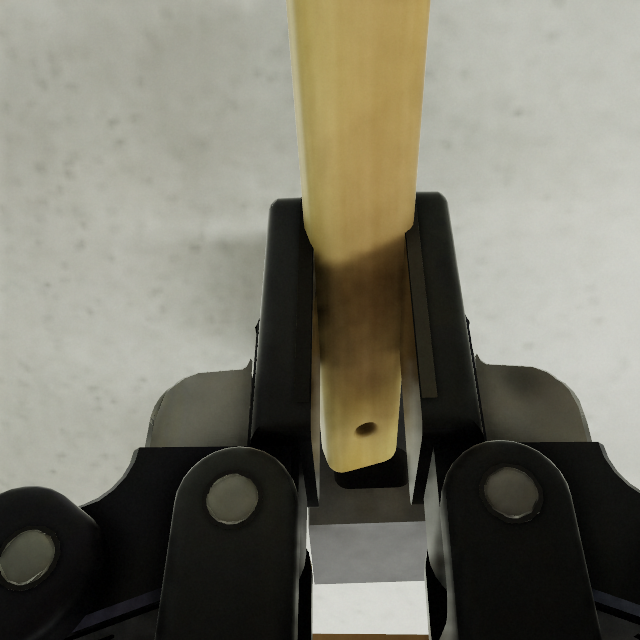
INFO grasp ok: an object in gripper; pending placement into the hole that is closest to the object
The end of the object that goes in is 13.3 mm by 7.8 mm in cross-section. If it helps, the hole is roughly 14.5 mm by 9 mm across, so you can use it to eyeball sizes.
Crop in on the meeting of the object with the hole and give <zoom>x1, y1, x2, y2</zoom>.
<zoom>200, 270, 500, 570</zoom>
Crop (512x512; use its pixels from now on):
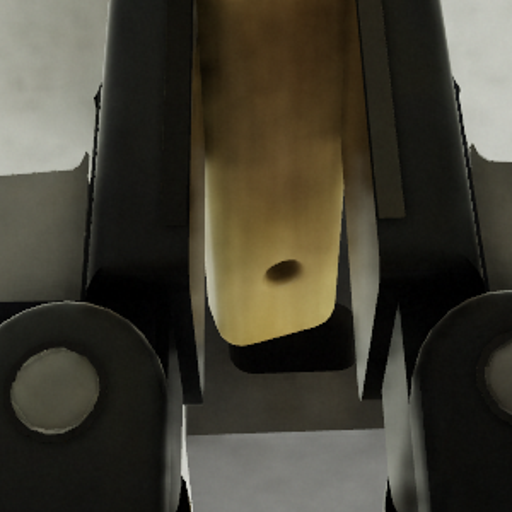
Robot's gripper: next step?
Twist the object 15.1° clockwise, as seen from its back end. Shift the object 2.4 mm right. Then push it straight in.
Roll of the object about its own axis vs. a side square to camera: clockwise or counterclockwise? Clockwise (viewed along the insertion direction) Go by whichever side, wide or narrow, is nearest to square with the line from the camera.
counterclockwise
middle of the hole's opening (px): (293, 337)
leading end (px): (271, 315)
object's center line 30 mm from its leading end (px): (271, 127)
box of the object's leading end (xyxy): [208, 275, 335, 358]
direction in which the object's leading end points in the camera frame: [0.04, 0.71, 0.70]
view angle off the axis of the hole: 33.0°
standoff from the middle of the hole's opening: 4.7 mm
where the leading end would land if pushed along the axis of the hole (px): (271, 339)
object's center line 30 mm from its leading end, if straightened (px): (271, 125)
